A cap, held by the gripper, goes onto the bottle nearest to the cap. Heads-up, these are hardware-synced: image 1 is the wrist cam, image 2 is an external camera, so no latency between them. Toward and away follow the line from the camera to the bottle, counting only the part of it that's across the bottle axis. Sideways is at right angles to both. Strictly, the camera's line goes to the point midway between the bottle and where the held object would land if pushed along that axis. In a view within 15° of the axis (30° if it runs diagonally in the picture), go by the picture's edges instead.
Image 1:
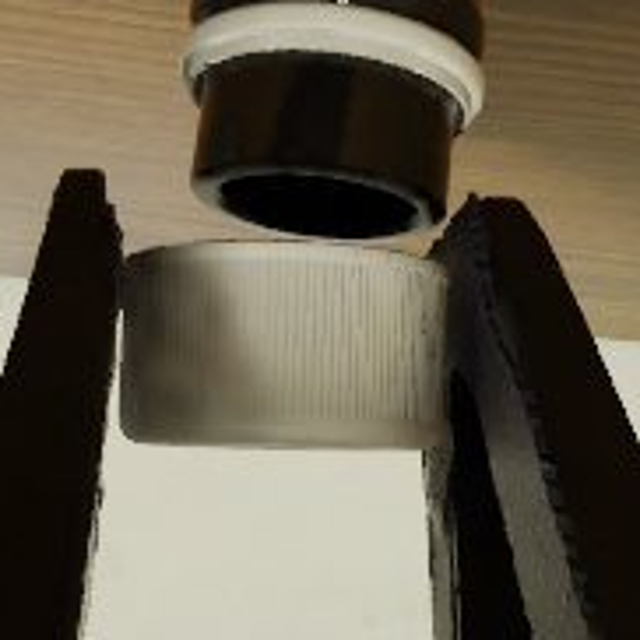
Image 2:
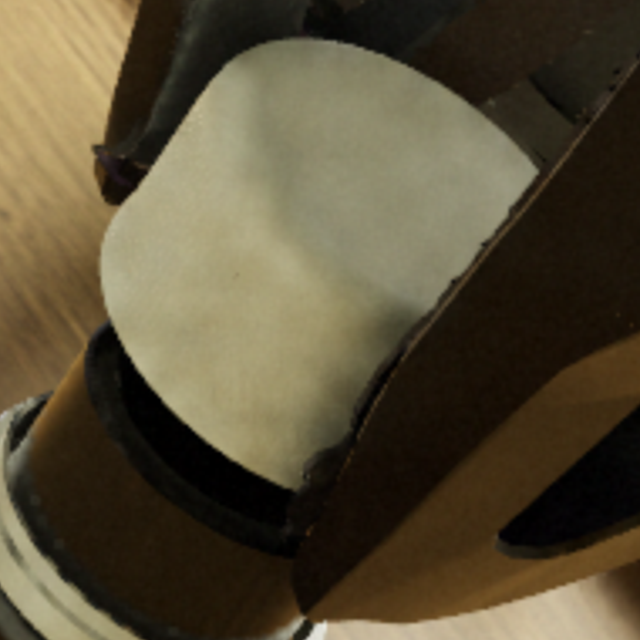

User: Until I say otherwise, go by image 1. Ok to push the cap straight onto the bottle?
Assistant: Not yet. Tilt the cap's back end 5° to the left and 5° toward the viewer, pivoting on its leading end. Move the cap 2.2 mm to the right and 1.7 mm away from the viewer. Then slide it straight on.

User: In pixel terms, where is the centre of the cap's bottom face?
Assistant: (285, 267)

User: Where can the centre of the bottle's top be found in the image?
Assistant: (317, 209)

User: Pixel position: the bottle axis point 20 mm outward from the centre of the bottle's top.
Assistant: (292, 421)

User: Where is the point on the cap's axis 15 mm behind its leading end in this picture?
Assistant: (280, 434)

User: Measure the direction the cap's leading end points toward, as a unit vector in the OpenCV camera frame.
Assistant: [0.02, -0.98, 0.19]

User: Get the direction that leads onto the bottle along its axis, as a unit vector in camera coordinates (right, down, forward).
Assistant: [0.11, -0.95, 0.29]

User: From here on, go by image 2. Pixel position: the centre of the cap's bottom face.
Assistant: (288, 337)

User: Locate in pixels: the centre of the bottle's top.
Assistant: (240, 423)

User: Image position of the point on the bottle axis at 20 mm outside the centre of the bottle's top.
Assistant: (395, 215)

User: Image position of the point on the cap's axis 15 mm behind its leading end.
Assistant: (402, 190)

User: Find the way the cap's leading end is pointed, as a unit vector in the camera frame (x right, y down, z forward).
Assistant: [-0.43, 0.65, 0.63]

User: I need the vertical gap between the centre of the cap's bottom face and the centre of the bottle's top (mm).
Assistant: 6.4 mm

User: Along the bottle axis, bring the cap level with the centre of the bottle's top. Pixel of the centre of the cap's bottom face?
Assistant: (241, 400)

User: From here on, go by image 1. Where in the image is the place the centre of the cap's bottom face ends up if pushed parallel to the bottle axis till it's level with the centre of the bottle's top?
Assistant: (293, 200)
